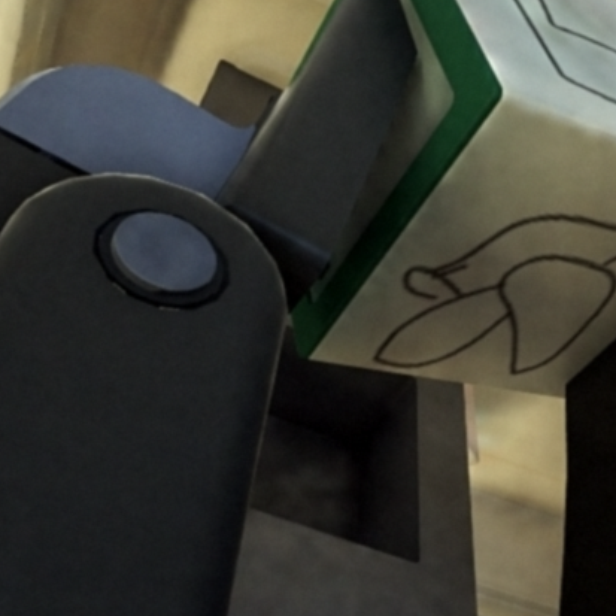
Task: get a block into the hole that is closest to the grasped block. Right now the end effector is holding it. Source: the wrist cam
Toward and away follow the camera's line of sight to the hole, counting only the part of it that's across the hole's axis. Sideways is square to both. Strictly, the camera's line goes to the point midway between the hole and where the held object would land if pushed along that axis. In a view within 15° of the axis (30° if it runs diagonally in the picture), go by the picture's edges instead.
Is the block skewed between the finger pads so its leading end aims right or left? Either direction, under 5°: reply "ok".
ok

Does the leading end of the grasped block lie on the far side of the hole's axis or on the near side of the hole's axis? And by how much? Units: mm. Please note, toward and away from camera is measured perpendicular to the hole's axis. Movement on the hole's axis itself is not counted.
0 mm

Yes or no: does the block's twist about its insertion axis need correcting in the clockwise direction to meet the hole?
Yes

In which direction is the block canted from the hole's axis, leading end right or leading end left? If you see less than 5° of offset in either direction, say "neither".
neither

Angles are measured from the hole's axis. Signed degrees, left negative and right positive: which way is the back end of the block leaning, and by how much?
+2.3°

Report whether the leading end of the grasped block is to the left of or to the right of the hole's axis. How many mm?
1 mm right

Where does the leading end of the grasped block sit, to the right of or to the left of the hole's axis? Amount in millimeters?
1 mm right

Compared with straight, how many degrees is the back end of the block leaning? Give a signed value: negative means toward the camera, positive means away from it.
-2.1°

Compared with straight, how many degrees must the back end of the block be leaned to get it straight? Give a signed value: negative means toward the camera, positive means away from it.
+2.1°

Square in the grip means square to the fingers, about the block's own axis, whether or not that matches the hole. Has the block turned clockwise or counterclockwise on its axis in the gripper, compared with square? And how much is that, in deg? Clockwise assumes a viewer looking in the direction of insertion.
25.6° counterclockwise
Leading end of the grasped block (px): (410, 271)
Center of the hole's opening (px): (302, 417)
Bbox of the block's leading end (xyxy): [255, 144, 570, 402]
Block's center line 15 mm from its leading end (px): (489, 167)
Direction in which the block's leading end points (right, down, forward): [-0.48, 0.64, 0.60]
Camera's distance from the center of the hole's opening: 10.4 cm
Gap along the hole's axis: 26 mm
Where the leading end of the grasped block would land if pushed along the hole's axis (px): (308, 419)
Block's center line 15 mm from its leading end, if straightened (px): (485, 161)
